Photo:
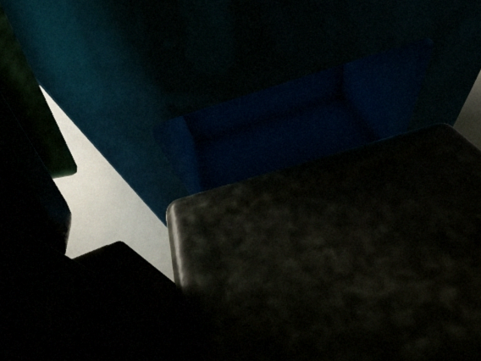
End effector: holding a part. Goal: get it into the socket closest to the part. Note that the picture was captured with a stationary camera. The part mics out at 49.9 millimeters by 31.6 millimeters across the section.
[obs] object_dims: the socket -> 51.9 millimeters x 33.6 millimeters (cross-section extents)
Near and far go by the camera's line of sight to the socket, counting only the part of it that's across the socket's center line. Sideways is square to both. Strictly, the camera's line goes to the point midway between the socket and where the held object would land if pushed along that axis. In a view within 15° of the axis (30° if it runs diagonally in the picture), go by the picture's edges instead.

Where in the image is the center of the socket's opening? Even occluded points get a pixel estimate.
x=296, y=148
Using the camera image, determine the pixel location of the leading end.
x=305, y=206
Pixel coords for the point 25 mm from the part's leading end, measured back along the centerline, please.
x=372, y=338
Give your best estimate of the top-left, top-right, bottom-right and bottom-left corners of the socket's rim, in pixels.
x=146, y=126, x=437, y=33, x=396, y=163, x=207, y=221
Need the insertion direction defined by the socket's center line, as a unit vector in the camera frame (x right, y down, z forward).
[-0.21, -0.74, 0.64]
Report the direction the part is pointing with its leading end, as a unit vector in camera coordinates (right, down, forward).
[-0.27, -0.73, 0.62]
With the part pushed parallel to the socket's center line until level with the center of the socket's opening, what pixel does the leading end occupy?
x=288, y=167
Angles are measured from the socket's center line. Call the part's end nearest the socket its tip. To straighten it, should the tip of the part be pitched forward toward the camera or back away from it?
The tip should be pitched back away from the camera.
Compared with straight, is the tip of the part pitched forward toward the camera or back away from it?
The tip is pitched forward toward the camera.
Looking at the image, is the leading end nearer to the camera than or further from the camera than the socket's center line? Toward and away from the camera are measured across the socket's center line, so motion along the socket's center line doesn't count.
Further
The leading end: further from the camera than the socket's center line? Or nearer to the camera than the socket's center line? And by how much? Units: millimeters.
Further, 4.7 mm
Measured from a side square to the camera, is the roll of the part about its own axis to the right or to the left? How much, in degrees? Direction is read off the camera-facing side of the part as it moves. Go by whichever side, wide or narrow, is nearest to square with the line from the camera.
Right, 17 degrees
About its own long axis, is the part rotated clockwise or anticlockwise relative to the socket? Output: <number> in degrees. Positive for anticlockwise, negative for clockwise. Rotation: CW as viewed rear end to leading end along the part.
-6
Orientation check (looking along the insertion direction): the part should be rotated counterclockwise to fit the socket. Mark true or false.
True
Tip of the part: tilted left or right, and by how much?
Left by 3°
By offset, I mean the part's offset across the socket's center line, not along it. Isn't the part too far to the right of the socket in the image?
No
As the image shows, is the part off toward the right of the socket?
No
